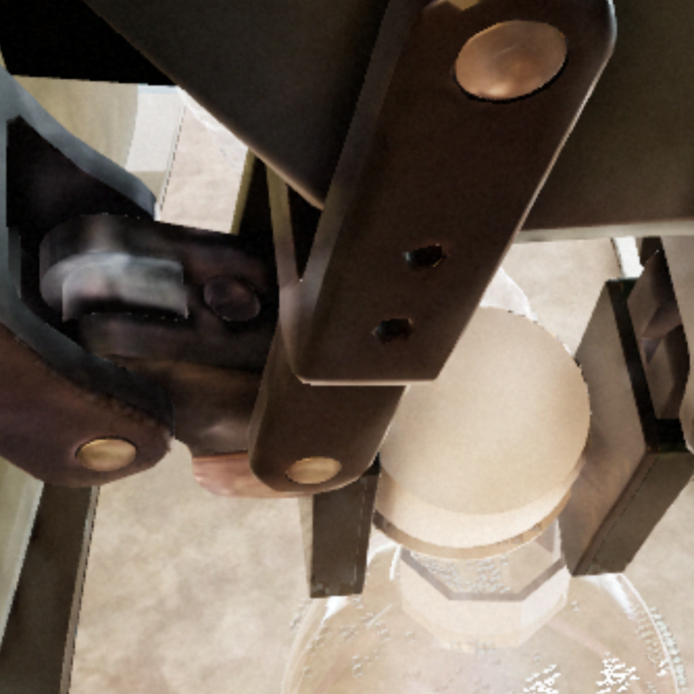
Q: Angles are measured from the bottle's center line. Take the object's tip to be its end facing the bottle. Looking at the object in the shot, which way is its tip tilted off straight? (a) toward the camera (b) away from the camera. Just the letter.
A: b
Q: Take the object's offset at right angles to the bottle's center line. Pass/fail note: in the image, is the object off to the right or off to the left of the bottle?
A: Off to the left
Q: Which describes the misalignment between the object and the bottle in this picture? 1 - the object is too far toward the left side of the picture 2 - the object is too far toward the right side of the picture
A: 1
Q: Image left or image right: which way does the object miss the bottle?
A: Image left
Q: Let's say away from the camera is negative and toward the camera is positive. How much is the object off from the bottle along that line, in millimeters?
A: +1.2 mm
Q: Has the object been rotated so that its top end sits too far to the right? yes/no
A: yes
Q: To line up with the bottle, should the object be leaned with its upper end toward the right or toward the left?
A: Its upper end should be leaned toward the left.
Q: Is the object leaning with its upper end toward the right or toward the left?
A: Its upper end is leaning toward the right.
